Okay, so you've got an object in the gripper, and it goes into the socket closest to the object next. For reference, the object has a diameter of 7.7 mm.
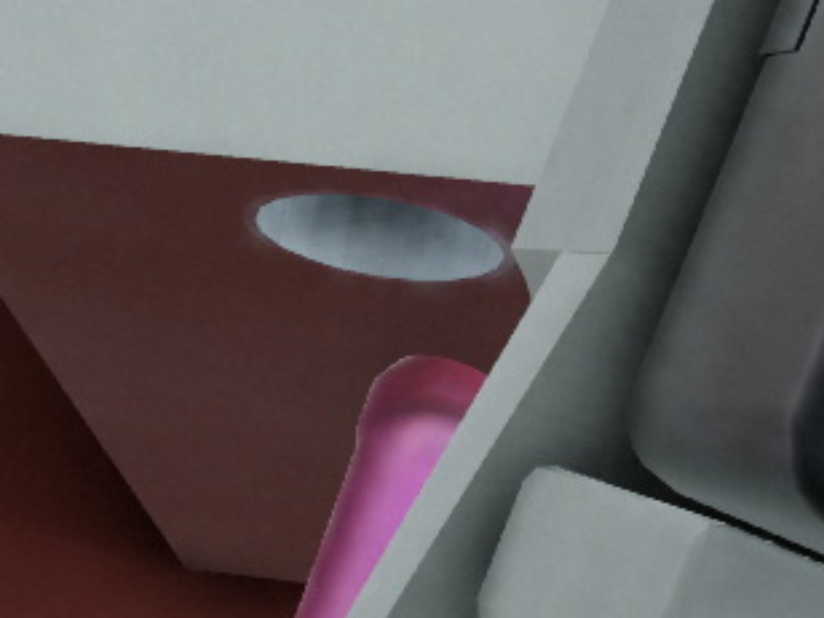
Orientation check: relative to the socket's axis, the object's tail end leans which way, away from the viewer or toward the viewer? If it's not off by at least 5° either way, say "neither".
toward
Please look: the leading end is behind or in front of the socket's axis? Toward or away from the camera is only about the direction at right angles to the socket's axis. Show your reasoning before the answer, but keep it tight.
Leading end at (452, 383), socket at (379, 238)
Gap along the axis ≈ 6.6 mm
Pushed straight in, it lands at (469, 264)
Its miss has a component of 11.4 px away from the viewer
Scale that way ≈ 5.88 px/mm
Offset = 11.4 / 5.88 = 1.9 mm
Answer: behind
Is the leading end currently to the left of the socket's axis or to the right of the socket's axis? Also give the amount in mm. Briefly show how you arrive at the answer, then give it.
Leading end at (452, 383), socket at (379, 238)
Gap along the axis ≈ 6.6 mm
Pushed straight in, it lands at (469, 264)
Its miss has a component of 93.8 px to the right
Scale that way ≈ 19.24 px/mm
Offset = 93.8 / 19.24 = 4.9 mm
Answer: 4.9 mm right
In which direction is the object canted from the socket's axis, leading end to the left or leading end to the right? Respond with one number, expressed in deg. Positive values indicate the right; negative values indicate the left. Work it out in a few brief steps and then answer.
Leading end at (452, 383)
10 mm back along its center line: (392, 553)
If it were straight, that would be at (424, 569)
The difference has a component of 33.5 px to the left
At about 19.71 px/mm, that's 33.5 / 19.71 = 1.7 mm
Its tail end leans asin(1.7 / 10) = 10° that way, so its leading end points to the right
Answer: +10
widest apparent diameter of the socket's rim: 249 px
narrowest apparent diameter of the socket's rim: 77 px
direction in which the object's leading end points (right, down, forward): [0.36, -0.82, 0.45]
